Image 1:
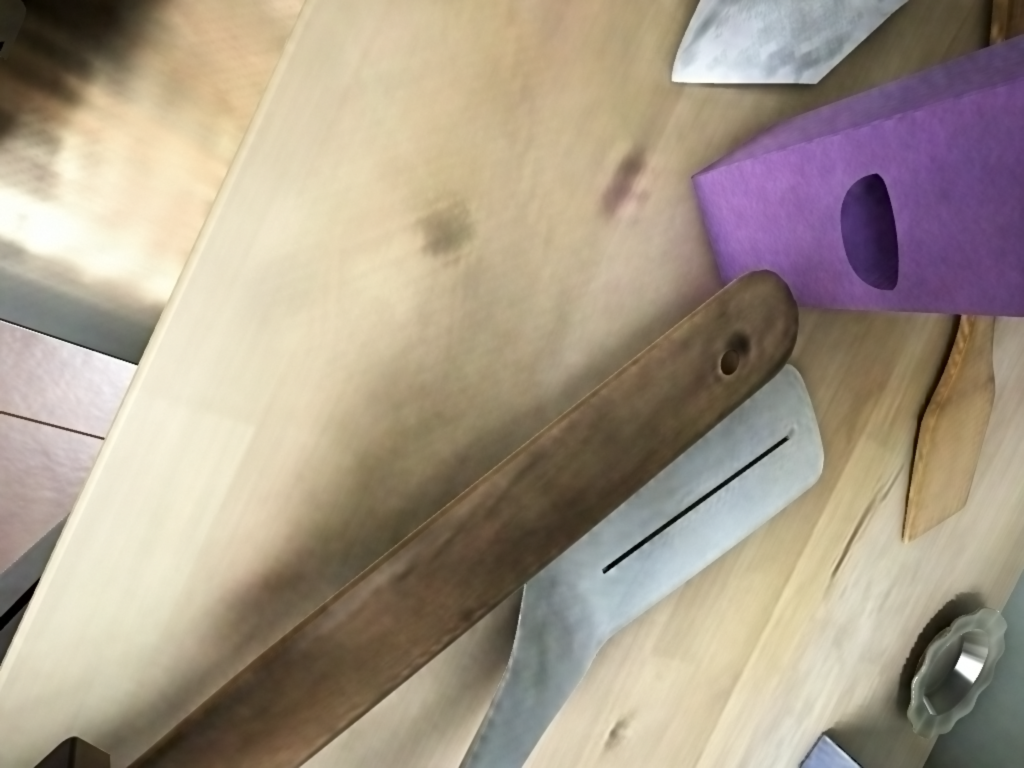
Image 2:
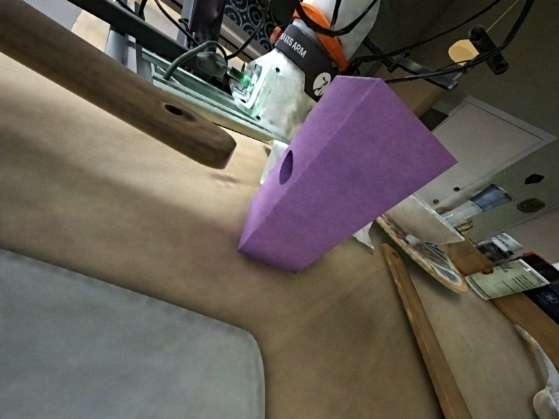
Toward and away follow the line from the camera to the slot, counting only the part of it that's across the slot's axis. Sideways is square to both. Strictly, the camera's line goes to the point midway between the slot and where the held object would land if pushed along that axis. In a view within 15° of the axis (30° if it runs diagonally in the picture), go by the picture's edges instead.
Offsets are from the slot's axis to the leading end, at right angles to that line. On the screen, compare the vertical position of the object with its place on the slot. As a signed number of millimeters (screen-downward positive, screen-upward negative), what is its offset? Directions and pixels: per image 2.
+9.1 mm

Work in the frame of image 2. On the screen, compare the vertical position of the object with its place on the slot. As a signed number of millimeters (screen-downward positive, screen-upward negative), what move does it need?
-9.1 mm
